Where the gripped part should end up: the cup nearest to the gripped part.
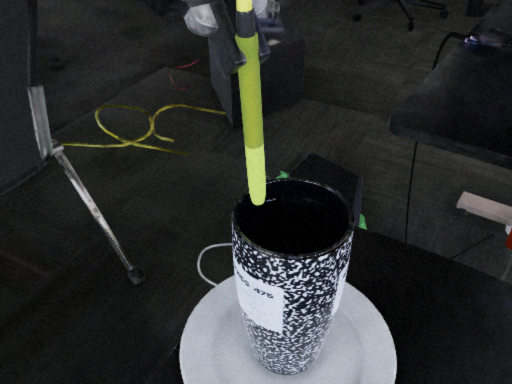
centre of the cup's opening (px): (292, 213)
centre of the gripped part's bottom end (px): (258, 201)
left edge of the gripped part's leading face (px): (251, 201)
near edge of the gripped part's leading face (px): (258, 206)
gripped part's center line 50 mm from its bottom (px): (254, 144)
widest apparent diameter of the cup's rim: 114 px
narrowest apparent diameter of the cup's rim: 74 px
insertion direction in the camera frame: [0.01, 0.79, 0.61]
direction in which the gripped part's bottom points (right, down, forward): [0.06, 0.75, 0.65]
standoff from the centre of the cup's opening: 3 mm
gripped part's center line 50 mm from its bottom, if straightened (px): (257, 142)
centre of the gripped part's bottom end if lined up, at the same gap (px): (292, 209)
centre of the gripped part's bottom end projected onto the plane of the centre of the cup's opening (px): (258, 204)
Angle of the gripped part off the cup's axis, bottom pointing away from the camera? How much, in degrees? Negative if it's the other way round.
+3.3
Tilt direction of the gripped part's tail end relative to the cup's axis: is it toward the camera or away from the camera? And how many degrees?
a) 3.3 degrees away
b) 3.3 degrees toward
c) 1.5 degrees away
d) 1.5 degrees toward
b
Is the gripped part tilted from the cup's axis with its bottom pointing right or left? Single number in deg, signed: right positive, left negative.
+2.6
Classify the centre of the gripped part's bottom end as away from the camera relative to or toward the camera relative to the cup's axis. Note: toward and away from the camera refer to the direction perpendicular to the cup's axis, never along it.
away
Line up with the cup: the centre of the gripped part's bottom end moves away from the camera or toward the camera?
toward
